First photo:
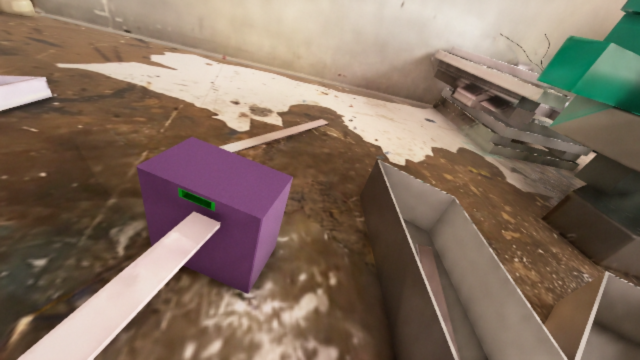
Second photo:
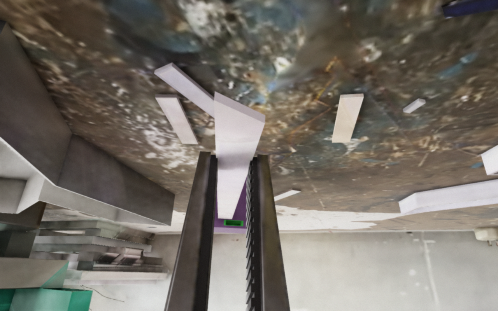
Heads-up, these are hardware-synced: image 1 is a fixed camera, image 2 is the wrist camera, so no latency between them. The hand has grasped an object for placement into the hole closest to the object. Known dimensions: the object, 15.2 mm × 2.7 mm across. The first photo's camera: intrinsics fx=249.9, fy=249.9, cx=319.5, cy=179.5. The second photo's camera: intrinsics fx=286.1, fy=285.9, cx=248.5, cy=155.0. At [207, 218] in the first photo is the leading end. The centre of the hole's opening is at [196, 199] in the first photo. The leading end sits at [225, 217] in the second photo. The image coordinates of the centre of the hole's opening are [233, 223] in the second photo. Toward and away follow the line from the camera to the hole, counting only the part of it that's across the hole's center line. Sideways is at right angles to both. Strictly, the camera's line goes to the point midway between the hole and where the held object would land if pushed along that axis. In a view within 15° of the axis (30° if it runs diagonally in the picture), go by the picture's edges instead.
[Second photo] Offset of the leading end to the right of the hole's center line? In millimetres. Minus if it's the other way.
-9.7
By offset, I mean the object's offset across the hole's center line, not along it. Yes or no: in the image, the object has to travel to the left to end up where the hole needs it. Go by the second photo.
No
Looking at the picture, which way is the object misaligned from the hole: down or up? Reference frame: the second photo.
Up
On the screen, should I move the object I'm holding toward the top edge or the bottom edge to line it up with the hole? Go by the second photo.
bottom
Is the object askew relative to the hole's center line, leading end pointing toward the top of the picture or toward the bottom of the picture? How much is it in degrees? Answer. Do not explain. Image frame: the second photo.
Up, 3°
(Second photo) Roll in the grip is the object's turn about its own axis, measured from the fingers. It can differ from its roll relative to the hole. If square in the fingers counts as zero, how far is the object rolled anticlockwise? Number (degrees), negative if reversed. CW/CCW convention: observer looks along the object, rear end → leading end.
-1
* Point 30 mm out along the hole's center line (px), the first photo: [149, 239]
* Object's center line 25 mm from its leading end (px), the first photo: [170, 253]
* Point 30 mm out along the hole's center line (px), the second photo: [235, 218]
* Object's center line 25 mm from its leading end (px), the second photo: [225, 214]
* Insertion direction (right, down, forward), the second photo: [-0.10, 0.38, 0.92]
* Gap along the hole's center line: 5.2 mm
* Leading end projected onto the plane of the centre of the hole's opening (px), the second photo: [224, 218]
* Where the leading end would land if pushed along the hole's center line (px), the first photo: [213, 212]
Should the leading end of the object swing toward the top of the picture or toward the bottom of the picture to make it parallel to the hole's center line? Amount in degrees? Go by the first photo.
Up, 1°
